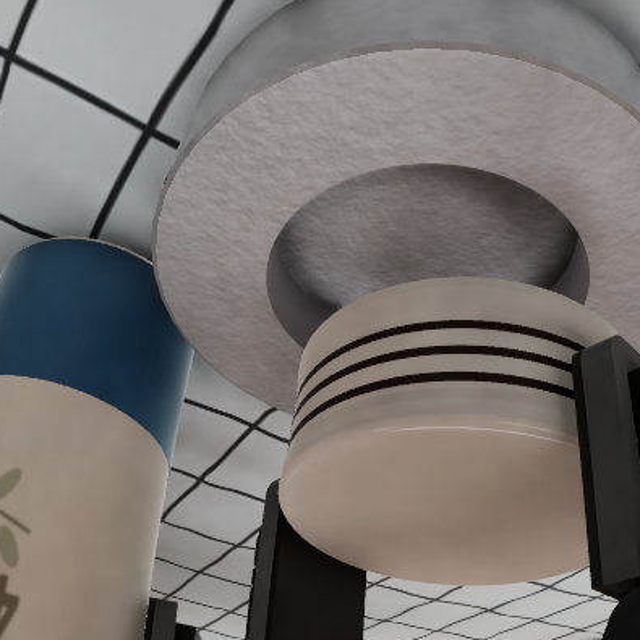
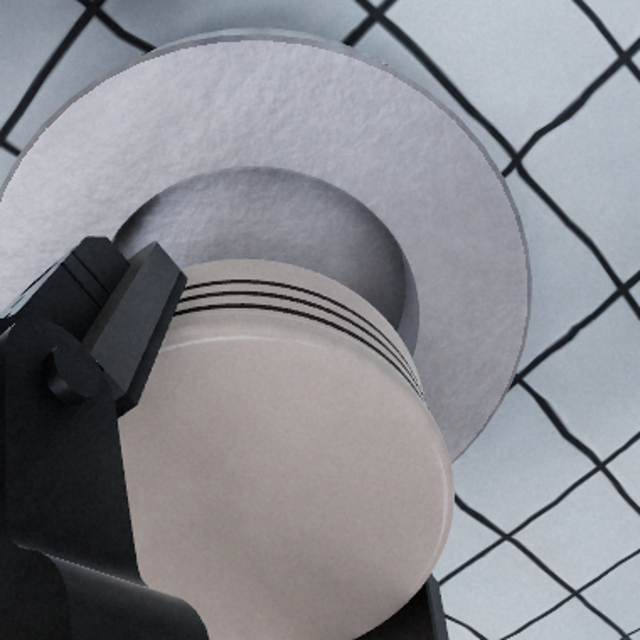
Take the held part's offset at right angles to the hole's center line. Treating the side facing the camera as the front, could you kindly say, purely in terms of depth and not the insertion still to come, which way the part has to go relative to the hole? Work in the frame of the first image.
Toward the front
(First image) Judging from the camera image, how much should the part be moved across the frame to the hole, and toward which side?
7.1 mm toward the left
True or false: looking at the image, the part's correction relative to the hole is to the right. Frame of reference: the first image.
False
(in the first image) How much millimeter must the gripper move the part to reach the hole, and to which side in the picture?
7.1 mm to the left
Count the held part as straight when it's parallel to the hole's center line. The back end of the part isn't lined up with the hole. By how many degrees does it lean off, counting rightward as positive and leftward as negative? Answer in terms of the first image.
-4°
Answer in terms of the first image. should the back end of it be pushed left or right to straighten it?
right
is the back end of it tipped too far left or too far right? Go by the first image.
left
